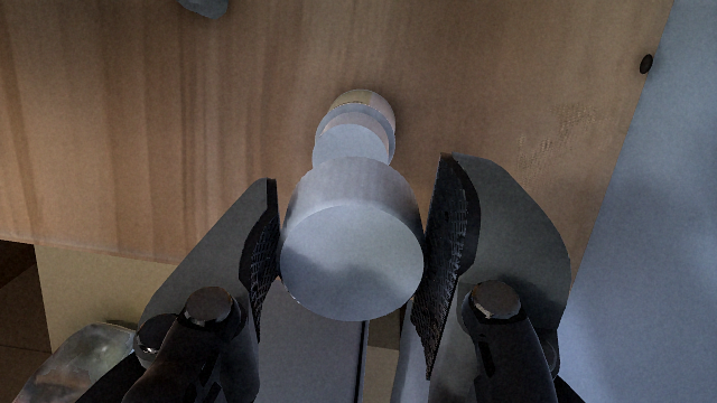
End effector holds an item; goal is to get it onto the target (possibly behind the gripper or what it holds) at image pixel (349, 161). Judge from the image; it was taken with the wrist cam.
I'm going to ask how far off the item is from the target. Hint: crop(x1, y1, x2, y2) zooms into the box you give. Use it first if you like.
crop(230, 30, 510, 310)
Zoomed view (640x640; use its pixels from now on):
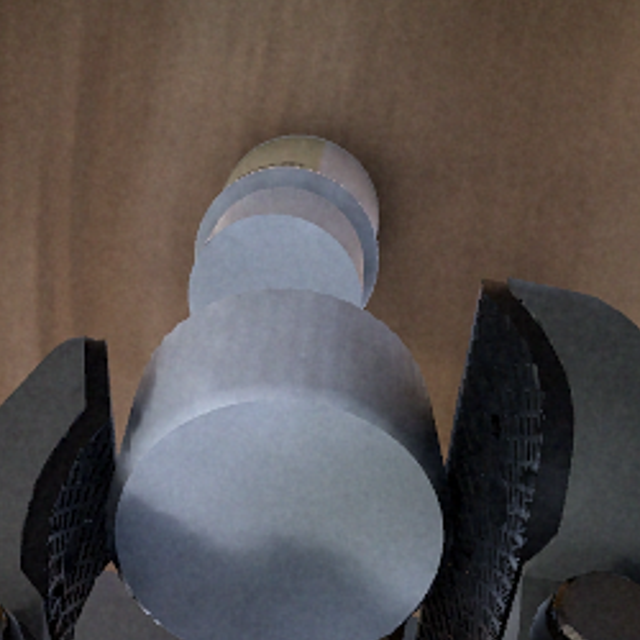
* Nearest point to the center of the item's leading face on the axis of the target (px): (225, 467)
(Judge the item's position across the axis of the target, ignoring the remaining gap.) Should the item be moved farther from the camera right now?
Yes
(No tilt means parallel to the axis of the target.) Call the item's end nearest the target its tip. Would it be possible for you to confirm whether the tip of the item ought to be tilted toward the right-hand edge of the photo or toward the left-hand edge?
It ought to be tilted toward the right-hand edge.
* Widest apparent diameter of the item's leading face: 297 px
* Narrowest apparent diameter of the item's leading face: 255 px
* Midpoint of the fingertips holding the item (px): (285, 367)
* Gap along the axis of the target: 68.2 mm
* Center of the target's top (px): (274, 299)
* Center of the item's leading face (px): (282, 424)
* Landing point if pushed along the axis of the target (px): (314, 268)
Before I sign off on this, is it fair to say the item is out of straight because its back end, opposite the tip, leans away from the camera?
Yes
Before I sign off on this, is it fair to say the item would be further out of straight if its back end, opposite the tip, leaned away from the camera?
Yes
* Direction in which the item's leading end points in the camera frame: [0.01, -0.48, 0.88]
